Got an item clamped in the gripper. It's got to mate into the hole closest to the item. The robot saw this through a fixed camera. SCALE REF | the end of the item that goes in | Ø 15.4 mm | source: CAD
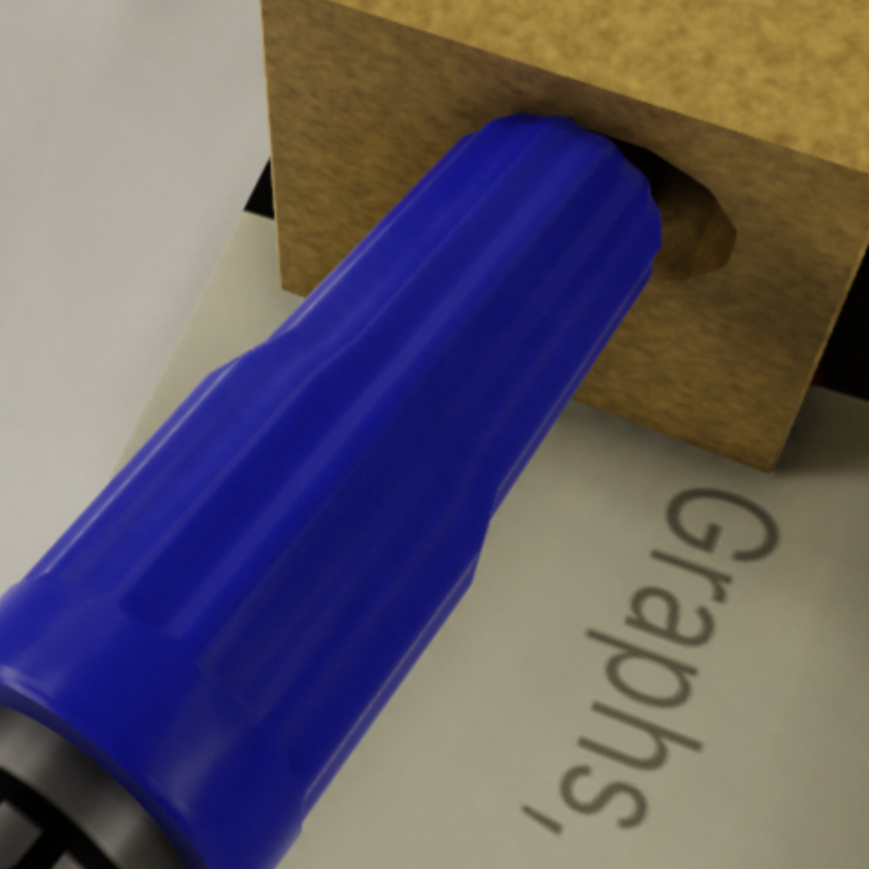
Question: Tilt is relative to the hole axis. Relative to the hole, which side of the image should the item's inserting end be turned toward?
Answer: Left
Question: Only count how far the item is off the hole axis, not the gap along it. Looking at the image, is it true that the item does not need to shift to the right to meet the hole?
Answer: No
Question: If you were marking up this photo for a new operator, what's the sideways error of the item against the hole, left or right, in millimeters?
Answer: Left, 2.0 mm
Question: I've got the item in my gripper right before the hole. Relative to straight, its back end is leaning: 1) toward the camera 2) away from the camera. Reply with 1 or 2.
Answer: 1
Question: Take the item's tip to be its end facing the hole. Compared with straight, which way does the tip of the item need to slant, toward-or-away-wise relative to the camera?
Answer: Toward the camera
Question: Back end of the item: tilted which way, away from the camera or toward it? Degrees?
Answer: Toward the camera, 9°
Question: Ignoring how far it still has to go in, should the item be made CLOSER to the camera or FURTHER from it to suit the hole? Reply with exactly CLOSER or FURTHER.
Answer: FURTHER
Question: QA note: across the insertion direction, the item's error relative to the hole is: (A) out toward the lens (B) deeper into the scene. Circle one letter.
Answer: A
